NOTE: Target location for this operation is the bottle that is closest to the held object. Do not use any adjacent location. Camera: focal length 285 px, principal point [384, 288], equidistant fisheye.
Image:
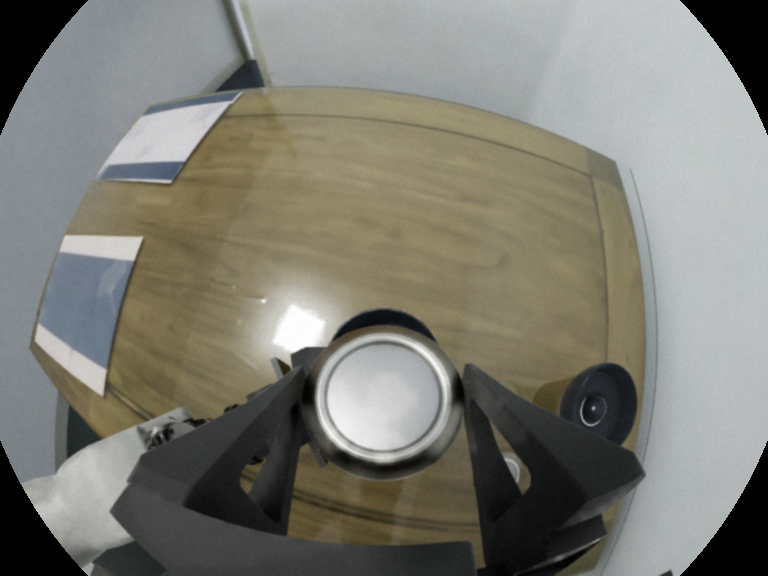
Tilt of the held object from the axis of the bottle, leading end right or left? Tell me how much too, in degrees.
0 deg
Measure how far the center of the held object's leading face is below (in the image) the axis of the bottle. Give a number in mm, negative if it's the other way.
16
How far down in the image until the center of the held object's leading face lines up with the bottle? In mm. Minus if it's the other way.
-16
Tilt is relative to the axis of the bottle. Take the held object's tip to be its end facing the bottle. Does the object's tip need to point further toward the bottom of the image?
No
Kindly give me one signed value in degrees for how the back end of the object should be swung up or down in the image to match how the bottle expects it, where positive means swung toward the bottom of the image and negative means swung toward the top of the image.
+17°
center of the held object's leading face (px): [383, 401]
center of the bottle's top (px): [383, 365]
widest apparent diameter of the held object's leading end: 157 px
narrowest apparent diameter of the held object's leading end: 149 px
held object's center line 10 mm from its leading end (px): [383, 396]
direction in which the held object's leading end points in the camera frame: [0.00, 0.58, 0.82]
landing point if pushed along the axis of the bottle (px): [384, 398]
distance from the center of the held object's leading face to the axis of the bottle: 16 mm
